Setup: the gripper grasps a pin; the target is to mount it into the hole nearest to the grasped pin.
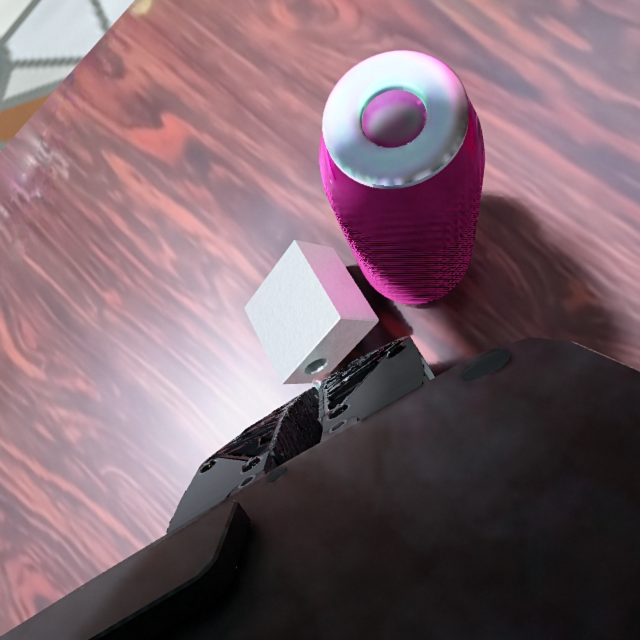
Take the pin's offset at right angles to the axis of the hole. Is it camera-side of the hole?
No.
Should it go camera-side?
Yes.
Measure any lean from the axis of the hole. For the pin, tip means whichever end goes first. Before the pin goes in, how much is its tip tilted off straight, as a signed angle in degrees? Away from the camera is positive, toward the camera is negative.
-12°
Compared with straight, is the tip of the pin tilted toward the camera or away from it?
The tip is tilted 12° toward the camera.
